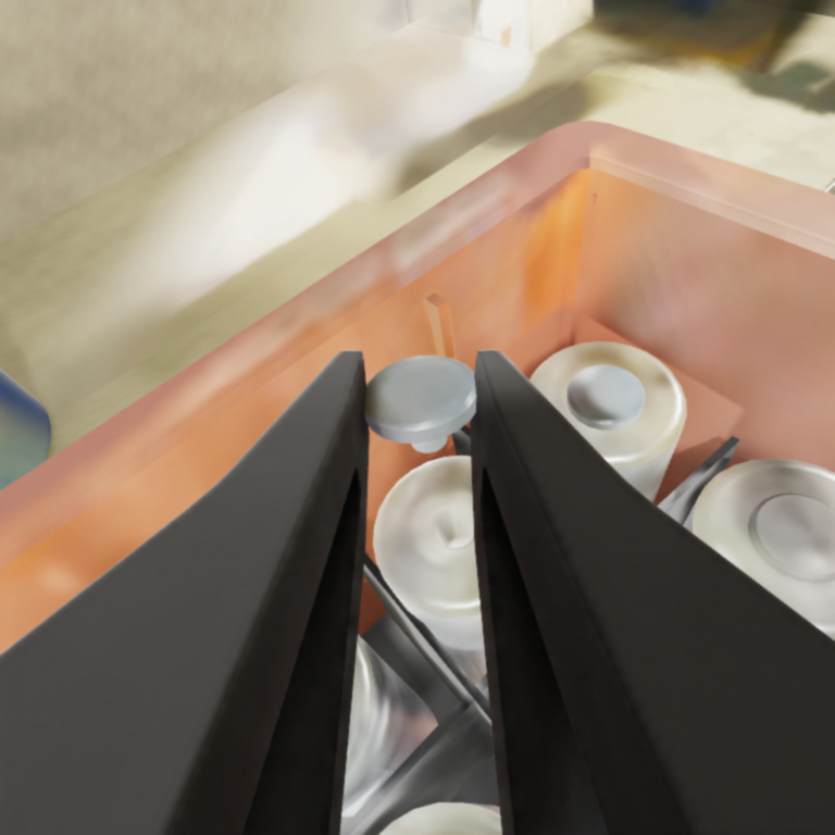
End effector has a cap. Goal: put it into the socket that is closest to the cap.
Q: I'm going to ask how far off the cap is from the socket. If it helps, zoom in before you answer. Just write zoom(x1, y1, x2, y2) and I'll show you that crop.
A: zoom(310, 310, 580, 580)
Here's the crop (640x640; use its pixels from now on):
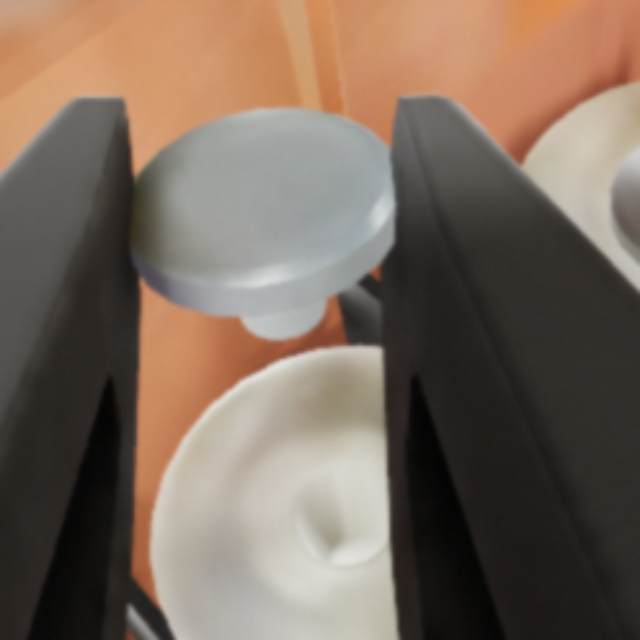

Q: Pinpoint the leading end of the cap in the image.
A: (283, 309)

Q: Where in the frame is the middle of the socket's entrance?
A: (343, 514)

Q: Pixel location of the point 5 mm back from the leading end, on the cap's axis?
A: (270, 246)

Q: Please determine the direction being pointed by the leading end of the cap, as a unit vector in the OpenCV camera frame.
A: [0.16, 0.75, 0.65]

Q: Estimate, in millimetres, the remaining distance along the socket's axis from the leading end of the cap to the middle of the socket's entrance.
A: 34.0 mm

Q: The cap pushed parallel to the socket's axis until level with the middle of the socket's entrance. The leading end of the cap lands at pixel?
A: (344, 535)

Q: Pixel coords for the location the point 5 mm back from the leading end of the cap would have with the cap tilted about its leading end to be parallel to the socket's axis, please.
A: (270, 262)

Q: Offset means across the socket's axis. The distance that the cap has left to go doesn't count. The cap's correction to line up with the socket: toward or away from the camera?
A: Away

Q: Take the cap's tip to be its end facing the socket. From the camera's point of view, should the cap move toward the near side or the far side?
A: Toward the far side.

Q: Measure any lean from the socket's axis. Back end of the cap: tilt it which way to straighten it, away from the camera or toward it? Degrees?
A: Toward the camera, 13°

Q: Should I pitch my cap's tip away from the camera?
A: Yes.
